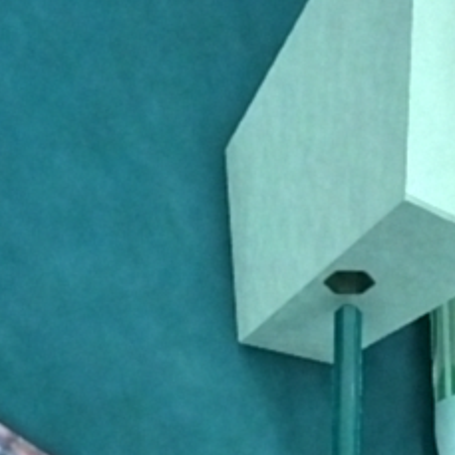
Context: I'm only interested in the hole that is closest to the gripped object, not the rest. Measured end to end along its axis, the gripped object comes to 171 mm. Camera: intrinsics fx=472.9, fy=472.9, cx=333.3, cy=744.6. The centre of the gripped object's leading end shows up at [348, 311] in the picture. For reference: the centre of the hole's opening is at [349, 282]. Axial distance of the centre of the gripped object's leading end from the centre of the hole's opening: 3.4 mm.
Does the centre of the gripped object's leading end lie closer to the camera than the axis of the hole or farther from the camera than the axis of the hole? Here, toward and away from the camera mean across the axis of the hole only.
farther

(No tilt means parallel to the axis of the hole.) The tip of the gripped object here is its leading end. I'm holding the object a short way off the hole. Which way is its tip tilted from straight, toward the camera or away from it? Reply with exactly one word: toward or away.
away

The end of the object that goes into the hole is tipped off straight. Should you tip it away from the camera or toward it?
toward
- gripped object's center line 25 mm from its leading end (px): [345, 425]
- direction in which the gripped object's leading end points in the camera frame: [0.02, -0.95, -0.31]
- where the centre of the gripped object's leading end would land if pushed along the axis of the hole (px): [348, 294]
